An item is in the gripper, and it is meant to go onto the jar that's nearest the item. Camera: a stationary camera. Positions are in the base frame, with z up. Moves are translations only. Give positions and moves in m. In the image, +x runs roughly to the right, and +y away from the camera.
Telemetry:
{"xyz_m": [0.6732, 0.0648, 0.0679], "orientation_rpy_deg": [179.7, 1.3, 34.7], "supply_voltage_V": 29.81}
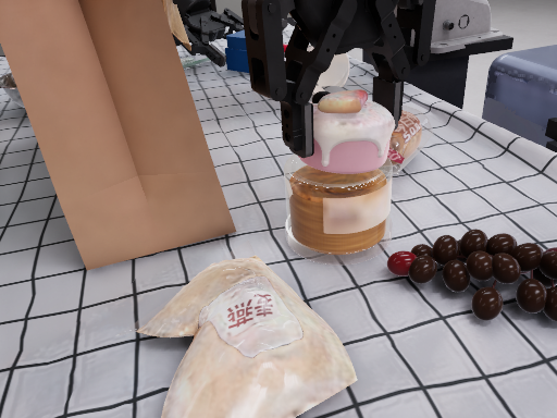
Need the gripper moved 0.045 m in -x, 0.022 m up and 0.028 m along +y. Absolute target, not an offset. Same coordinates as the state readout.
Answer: [0.6282, 0.0928, 0.0899]

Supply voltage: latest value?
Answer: 29.81 V
